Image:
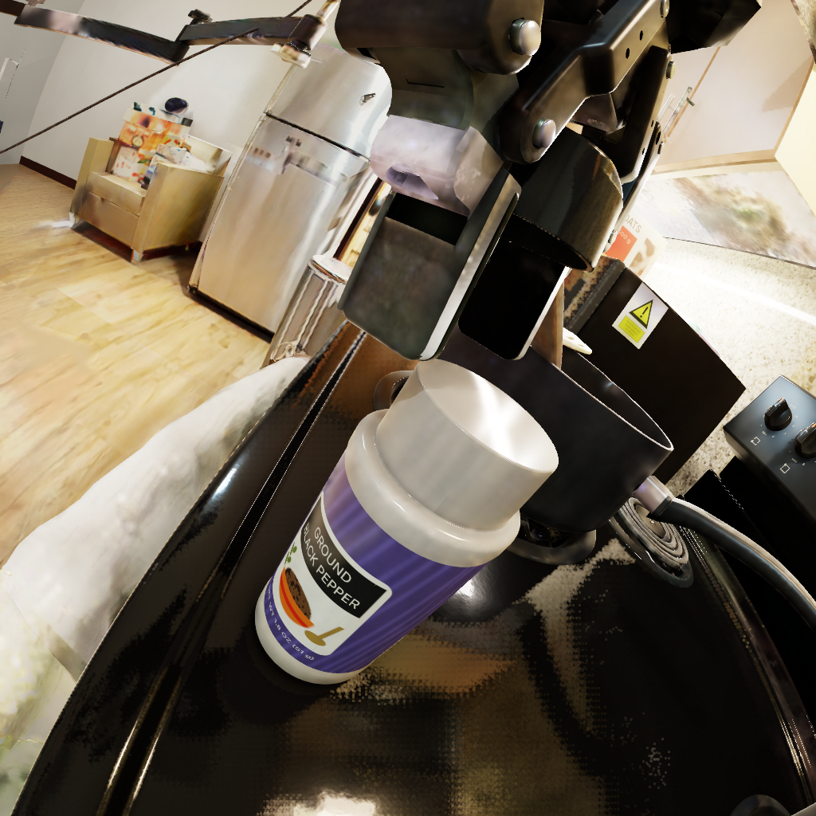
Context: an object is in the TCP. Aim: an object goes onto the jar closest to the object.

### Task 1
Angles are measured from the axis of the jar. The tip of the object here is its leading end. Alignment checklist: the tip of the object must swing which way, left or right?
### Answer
left

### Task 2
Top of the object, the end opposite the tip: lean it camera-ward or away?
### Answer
Camera-ward

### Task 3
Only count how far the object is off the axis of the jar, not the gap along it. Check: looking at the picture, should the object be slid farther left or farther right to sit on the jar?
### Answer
Farther right

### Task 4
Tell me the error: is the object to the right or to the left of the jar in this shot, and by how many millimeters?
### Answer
To the left, 20.4 millimeters

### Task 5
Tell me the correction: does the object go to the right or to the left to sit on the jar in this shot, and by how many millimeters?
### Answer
To the right, 20.4 millimeters

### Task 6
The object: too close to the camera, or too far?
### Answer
Too far
